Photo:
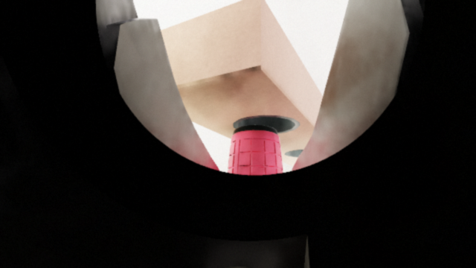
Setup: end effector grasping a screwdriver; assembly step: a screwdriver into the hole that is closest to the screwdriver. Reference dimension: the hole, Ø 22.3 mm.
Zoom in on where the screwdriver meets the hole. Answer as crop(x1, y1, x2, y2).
crop(210, 60, 330, 180)
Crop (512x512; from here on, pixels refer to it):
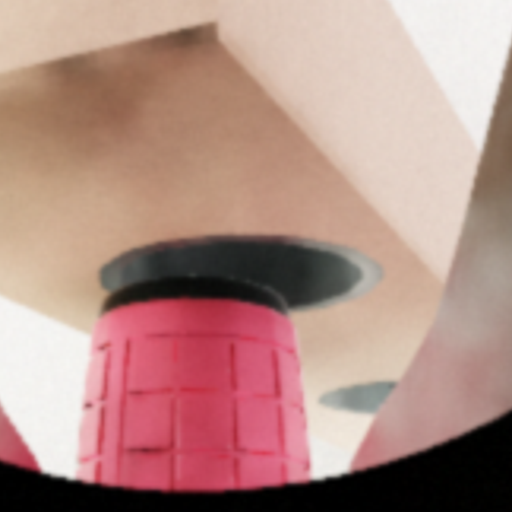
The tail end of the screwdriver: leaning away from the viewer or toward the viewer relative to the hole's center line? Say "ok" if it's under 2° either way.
ok
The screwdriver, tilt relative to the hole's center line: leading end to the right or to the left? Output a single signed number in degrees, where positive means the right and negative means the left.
0
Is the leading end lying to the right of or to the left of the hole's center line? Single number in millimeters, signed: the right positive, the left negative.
-4.2
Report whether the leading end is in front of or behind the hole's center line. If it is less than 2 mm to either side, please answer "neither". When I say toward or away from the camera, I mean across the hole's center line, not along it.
Behind
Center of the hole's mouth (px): (239, 280)
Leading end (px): (193, 291)
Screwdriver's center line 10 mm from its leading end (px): (193, 395)
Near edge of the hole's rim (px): (241, 241)
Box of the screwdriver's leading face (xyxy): [102, 262, 284, 317]
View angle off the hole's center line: 73°
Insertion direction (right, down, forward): [0.02, -0.97, 0.26]
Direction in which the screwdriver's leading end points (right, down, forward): [0.02, -0.96, 0.28]
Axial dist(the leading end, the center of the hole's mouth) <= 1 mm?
Yes
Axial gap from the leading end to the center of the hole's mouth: 0.2 mm
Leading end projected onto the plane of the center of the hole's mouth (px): (193, 289)
